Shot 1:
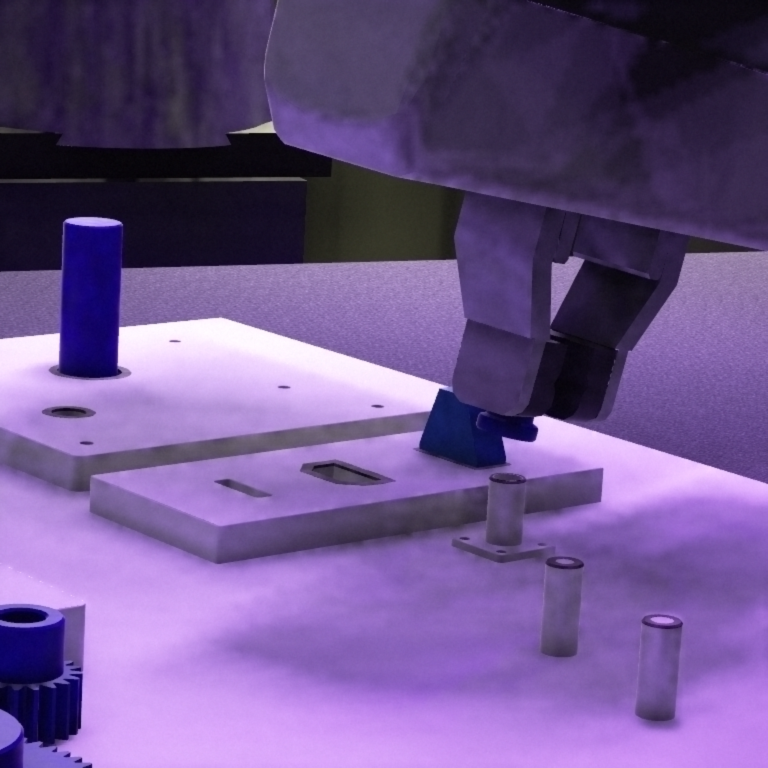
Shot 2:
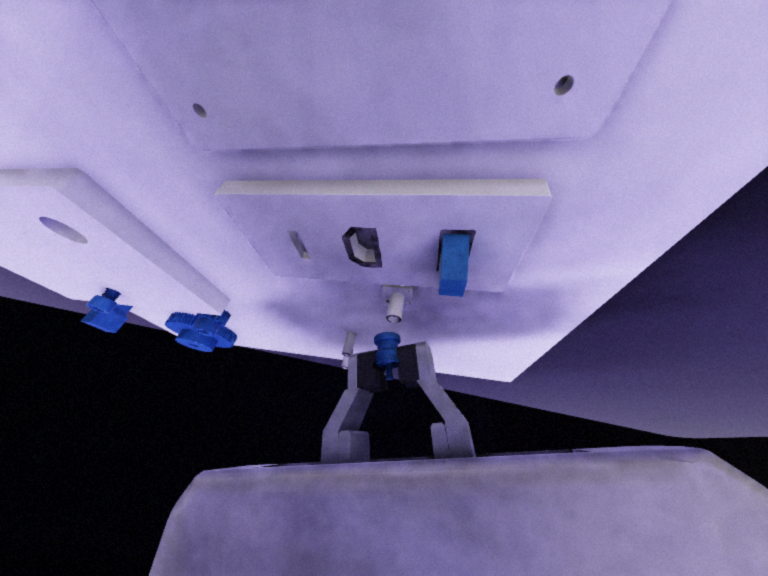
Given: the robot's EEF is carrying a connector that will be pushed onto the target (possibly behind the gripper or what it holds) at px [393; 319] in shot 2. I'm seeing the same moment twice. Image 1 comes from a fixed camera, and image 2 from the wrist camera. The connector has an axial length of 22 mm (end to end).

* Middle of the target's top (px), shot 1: [507, 477]
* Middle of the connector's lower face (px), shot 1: [505, 434]
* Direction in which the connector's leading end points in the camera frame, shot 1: [-0.24, 0.96, 0.10]
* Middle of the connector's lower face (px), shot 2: [387, 336]
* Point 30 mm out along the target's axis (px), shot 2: [384, 375]
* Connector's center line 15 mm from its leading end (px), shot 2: [388, 365]
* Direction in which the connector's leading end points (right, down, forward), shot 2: [-0.05, -0.83, 0.55]
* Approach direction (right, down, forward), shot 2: [0.16, -0.81, 0.56]
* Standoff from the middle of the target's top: 10.2 mm
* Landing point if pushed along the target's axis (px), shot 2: [390, 319]
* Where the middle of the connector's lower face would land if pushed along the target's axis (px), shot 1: [502, 478]
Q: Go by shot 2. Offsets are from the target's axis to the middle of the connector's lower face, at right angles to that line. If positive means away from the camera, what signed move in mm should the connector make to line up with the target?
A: -0.8 mm
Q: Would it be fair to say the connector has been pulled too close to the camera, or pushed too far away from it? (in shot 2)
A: pushed
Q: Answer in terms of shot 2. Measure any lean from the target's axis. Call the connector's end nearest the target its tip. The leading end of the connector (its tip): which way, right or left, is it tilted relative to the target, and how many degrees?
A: Left, 12°
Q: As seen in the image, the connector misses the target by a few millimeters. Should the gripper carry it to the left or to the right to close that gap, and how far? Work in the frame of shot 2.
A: To the right, 1.9 mm
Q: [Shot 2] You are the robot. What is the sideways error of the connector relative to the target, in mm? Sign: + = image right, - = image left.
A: -1.9 mm
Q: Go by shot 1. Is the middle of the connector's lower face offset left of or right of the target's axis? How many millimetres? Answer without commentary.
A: 1.2 mm left
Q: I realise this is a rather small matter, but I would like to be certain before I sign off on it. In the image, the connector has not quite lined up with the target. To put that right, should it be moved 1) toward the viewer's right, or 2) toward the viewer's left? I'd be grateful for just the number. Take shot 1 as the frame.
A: 1
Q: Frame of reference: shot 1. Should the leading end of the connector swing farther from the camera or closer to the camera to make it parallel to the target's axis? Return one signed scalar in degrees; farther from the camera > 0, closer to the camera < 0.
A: +7
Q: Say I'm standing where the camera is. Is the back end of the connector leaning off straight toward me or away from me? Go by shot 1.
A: Away
